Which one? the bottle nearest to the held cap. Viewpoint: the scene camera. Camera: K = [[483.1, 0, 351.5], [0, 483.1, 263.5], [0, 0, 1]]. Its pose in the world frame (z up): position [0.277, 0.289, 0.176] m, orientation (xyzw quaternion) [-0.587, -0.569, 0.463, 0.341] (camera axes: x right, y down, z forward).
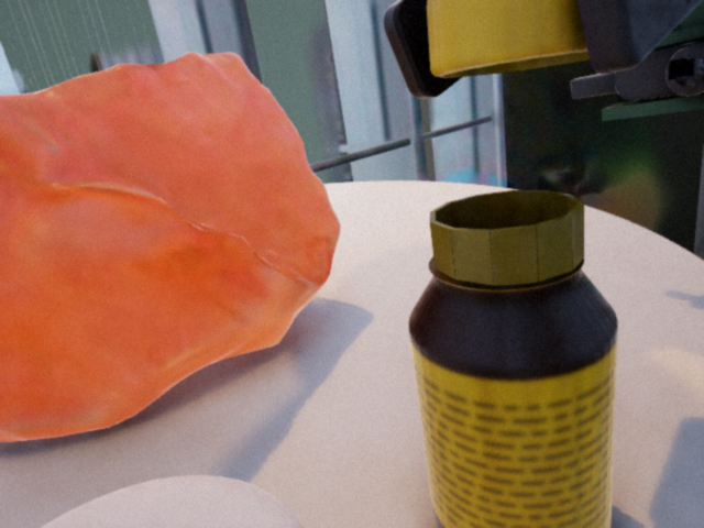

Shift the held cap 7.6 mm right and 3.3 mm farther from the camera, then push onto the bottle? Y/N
No. That move goes the wrong way. Swing the held cap's rear end 4 degrees closer to the camera, pivoting on its leading end. Move the held cap 7.6 mm left and 3.3 mm farther from the camera. Then guide it straight on.
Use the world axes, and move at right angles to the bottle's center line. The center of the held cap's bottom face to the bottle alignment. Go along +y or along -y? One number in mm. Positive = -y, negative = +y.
6.7
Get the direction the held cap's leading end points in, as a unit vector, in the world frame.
[0.06, -0.03, -1.00]
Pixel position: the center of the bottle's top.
(501, 207)
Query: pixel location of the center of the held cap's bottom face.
(531, 65)
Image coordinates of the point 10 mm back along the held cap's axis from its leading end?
(530, 13)
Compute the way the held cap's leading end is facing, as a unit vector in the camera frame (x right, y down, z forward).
[0.13, 0.95, 0.28]
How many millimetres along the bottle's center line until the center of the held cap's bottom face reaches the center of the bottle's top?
31.4 mm
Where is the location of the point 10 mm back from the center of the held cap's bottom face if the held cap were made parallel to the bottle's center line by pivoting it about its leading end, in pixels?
(530, 13)
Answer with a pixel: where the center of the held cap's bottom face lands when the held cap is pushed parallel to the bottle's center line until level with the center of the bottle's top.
(535, 209)
